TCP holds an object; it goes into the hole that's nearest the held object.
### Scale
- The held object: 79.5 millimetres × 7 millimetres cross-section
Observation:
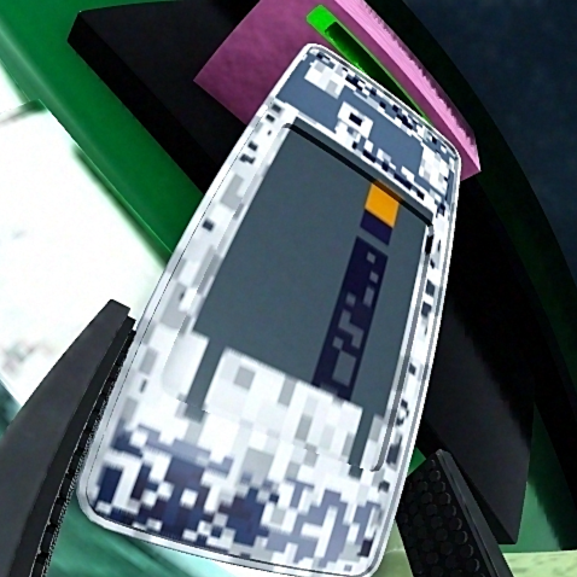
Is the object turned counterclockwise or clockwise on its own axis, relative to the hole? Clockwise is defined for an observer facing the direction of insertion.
counterclockwise
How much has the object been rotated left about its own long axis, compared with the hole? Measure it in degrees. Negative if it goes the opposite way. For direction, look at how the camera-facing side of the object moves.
+10
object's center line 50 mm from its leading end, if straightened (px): (371, 149)
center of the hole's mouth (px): (390, 90)
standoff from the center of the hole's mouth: 20.0 mm
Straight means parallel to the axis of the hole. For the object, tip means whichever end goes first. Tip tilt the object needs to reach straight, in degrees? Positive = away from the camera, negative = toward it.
+14°
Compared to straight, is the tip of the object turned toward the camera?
Yes
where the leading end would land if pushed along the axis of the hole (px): (392, 86)
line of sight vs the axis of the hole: 18 degrees
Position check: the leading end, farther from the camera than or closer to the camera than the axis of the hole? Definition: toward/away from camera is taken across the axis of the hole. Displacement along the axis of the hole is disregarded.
closer
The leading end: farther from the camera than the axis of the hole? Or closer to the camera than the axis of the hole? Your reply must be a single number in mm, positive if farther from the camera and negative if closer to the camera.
-2.4
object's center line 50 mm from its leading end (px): (363, 177)
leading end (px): (388, 99)
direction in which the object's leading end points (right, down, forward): [0.30, -0.90, 0.32]
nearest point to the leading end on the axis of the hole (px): (386, 104)
